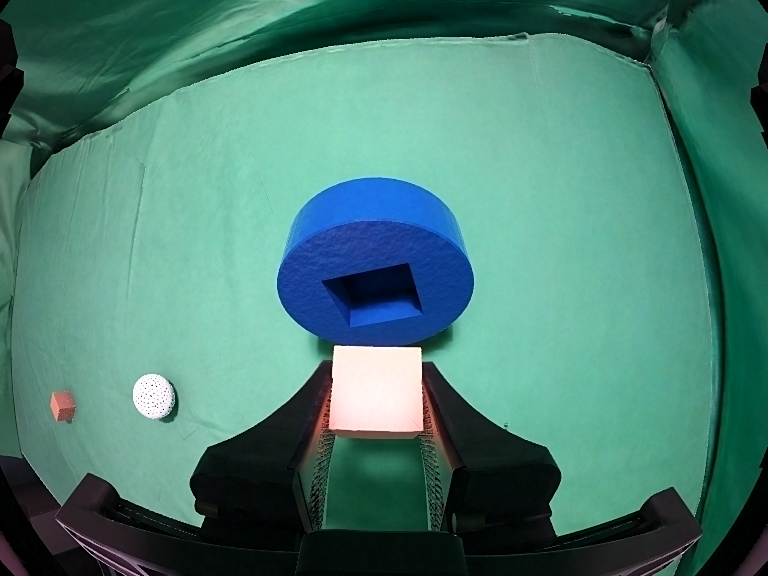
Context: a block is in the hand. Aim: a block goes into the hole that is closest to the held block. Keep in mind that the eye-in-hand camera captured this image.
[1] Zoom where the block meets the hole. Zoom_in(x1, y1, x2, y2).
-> zoom_in(210, 190, 490, 470)
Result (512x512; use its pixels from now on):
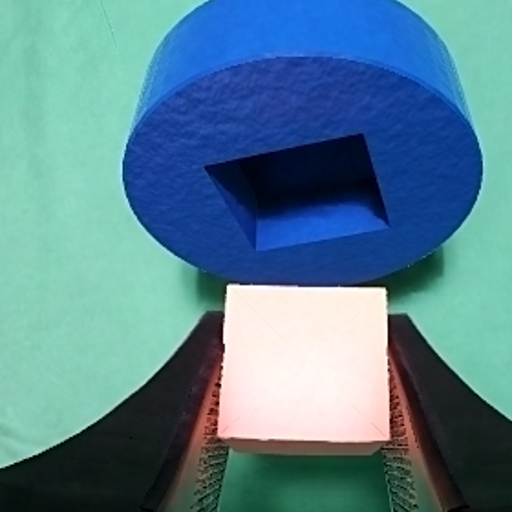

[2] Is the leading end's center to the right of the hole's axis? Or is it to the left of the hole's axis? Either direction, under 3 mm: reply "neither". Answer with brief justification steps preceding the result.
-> Leading end at [306, 311], hole at [303, 199]
Gap along the axis ≈ 28.2 mm
Pushed straight in, it lands at [304, 207]
Its miss has a component of 1.1 px to the right
Scale that way ≈ 4.18 px/mm
Offset = 1.1 / 4.18 = 0.3 mm
Answer: neither

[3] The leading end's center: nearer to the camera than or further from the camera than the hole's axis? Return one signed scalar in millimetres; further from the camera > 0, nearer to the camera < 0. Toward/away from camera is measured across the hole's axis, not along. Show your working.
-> Leading end at [306, 311], hole at [303, 199]
Gap along the axis ≈ 28.2 mm
Pushed straight in, it lands at [304, 207]
Its miss has a component of 8.5 px further from the camera
Scale that way ≈ 2.61 px/mm
Offset = 8.5 / 2.61 = 3.3 mm
Answer: 3.3

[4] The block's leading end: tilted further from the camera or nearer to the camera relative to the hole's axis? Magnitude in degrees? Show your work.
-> Leading end at [306, 311]
20 mm back along its center line: [304, 402]
If it were straight, that would be at [307, 398]
The difference has a component of 5.3 px further from the camera
At about 1.64 px/mm, that's 5.3 / 1.64 = 3.2 mm
Its back end leans asin(3.2 / 20) = 9° that way, so its leading end points nearer to the camera
Answer: 9° nearer

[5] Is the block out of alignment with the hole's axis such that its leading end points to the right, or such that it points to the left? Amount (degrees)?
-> 2° right

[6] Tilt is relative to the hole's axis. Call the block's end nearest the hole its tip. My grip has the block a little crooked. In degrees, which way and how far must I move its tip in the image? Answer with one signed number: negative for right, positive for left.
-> 2°

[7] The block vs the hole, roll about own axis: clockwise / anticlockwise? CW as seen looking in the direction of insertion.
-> Clockwise

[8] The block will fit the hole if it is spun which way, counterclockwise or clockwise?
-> counterclockwise
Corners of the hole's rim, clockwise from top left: [203, 166], [363, 132], [390, 227], [255, 251]
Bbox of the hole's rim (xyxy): [203, 132, 390, 251]
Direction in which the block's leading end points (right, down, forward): [0.01, -0.85, 0.52]
